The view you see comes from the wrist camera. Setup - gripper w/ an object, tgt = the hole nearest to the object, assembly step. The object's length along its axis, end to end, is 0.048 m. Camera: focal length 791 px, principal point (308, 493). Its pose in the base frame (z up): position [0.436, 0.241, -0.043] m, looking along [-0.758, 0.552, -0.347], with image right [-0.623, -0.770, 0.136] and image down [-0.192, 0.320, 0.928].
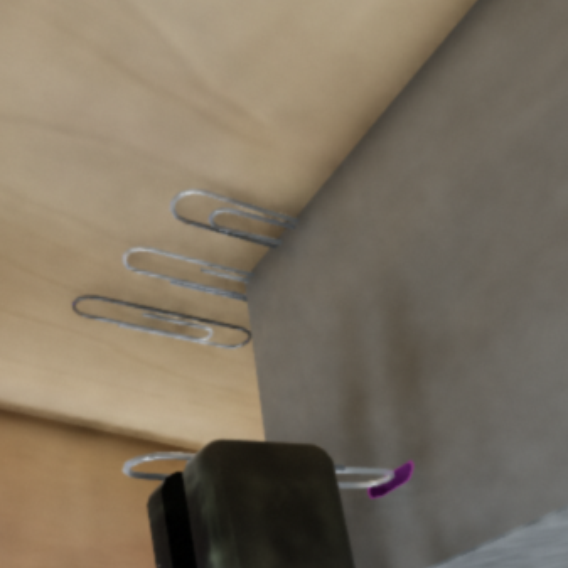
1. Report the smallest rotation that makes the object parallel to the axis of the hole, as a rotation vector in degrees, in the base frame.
[-1, 3, 0]
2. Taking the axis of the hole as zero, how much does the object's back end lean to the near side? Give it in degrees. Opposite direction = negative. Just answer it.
+1
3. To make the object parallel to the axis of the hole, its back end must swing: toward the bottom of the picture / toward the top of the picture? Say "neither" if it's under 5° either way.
neither
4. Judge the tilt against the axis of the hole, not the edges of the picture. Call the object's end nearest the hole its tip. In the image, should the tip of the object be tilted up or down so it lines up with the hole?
down
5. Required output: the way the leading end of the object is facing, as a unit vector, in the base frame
[-0.95, -0.32, -0.06]
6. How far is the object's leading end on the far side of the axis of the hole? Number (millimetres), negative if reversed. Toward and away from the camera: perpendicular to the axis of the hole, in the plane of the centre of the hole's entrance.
-0.4
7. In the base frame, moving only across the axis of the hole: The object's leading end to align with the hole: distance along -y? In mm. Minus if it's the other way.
-0.5
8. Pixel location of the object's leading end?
(388, 479)
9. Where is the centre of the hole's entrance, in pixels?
(390, 482)
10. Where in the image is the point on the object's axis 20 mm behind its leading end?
(291, 475)
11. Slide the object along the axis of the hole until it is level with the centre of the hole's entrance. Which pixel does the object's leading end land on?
(392, 480)
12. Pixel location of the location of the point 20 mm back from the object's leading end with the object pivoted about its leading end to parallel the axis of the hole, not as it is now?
(290, 468)
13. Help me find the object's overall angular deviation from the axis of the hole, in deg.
4°
